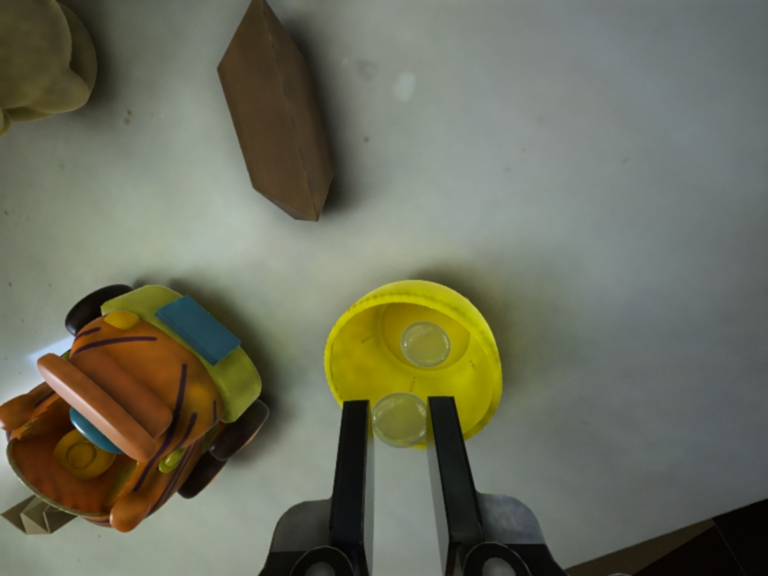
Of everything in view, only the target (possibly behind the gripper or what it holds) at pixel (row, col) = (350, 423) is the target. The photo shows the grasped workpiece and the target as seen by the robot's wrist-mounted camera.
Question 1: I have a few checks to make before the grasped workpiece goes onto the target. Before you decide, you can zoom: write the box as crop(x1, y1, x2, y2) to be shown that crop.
crop(310, 300, 500, 490)
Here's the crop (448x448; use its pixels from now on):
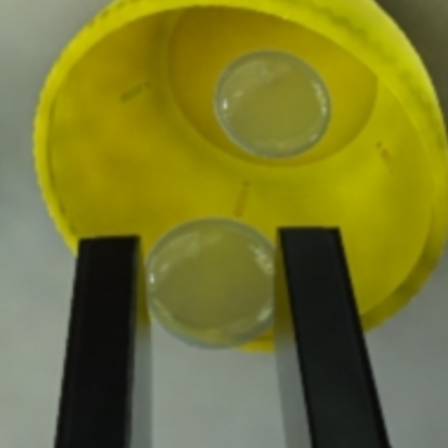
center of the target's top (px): (266, 120)
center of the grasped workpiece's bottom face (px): (214, 269)
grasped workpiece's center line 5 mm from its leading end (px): (215, 299)
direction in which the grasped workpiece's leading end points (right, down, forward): [0.01, -0.43, 0.90]
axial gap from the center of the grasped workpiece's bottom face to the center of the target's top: 33 mm
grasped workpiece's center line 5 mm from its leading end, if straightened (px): (205, 296)
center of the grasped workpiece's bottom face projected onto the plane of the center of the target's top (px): (257, 136)
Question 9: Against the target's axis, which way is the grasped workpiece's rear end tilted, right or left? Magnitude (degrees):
right, 15°
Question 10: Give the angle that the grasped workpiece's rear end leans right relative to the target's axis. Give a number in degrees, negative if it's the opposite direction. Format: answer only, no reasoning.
15
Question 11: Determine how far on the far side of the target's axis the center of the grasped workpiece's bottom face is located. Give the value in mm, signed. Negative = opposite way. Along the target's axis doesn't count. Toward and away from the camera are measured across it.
4
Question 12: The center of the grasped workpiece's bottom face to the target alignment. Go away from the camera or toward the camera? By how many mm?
toward, 4 mm
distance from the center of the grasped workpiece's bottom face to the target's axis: 4 mm
